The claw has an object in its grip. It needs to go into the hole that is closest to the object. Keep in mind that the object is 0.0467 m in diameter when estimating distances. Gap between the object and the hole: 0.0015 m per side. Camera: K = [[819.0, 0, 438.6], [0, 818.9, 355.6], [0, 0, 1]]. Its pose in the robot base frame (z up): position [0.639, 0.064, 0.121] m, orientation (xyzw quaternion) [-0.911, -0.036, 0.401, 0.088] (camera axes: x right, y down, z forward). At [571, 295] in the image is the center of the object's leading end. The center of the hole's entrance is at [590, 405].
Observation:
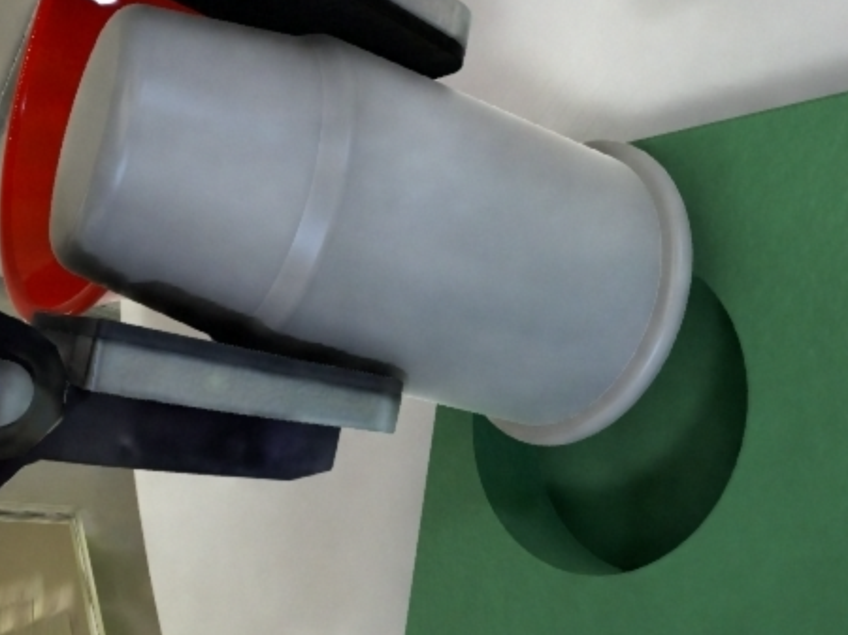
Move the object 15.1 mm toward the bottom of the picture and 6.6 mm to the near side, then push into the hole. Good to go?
Not yet. Swing the object's tail end 7 degrees to the near side, pivoting on its leading end. Then make that move, and slide it straight in.
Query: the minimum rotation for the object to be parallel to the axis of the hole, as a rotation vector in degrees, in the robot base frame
[0, 7, 0]
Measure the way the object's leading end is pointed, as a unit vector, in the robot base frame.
[0.13, -0.01, -0.99]
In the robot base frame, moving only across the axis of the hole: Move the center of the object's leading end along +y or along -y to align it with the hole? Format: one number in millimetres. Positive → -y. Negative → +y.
+16.3
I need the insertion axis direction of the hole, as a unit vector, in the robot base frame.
[0.00, 0.00, -1.00]
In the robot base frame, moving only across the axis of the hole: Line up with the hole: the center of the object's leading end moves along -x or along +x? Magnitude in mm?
+x, 2.6 mm
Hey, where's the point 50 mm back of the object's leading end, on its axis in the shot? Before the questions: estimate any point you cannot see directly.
[269, 195]
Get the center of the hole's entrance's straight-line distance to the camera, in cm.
12.6 cm
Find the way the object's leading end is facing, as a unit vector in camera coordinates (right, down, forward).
[0.80, 0.20, 0.56]
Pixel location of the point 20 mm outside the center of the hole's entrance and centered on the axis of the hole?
[501, 383]
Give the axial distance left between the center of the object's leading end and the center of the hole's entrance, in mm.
4.4 mm
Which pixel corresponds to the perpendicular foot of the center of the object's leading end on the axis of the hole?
[572, 401]
